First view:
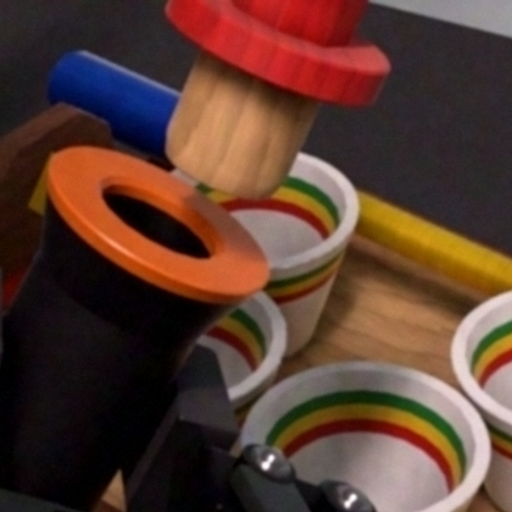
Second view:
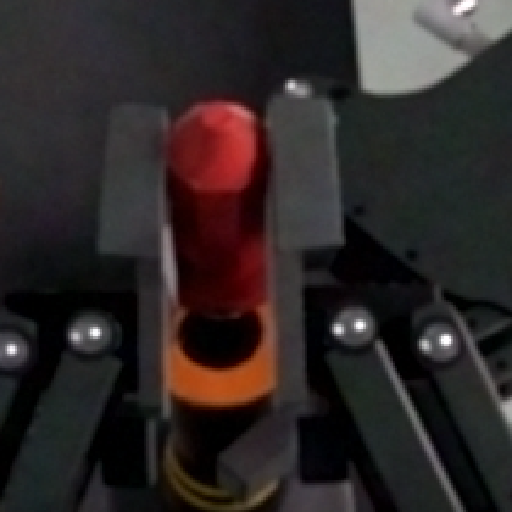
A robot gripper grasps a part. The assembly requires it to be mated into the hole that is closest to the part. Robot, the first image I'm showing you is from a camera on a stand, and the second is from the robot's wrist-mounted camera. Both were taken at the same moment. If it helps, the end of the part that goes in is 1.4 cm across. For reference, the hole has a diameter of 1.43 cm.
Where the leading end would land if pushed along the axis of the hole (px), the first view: [182, 236]
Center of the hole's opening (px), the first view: [162, 216]
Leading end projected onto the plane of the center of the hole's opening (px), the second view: [221, 312]
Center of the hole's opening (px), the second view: [217, 330]
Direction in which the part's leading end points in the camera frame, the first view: [-0.36, 0.82, 0.44]
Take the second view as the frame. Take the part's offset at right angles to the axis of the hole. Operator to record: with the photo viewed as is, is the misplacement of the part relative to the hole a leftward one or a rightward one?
Rightward
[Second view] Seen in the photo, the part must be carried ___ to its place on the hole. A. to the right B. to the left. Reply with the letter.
B
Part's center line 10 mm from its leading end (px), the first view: [255, 89]
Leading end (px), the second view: [220, 285]
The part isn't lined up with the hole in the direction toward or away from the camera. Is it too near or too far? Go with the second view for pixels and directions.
Too far
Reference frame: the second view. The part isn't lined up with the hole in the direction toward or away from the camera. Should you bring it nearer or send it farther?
Nearer
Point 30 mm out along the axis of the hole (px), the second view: [212, 224]
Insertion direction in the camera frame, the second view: [-0.10, 0.66, 0.74]
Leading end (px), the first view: [218, 174]
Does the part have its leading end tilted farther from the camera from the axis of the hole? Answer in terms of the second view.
Yes
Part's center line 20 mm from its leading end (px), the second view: [219, 224]
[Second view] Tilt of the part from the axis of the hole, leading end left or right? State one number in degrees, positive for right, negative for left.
-0.2
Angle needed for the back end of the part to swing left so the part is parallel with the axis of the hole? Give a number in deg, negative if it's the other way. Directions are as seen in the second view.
0.2
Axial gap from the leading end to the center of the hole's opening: 8.3 mm
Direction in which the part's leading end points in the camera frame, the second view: [-0.11, 0.57, 0.81]
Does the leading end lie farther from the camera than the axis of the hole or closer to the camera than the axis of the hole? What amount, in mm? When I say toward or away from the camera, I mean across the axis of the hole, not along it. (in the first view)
2.2 mm closer
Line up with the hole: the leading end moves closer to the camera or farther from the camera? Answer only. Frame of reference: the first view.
Farther
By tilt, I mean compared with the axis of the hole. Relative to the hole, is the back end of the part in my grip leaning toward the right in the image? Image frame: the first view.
No
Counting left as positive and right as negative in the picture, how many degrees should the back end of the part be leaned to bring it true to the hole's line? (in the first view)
-6.2°
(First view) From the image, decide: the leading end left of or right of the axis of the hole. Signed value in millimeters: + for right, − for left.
3.1
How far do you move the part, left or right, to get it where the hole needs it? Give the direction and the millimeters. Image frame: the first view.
3.1 mm left
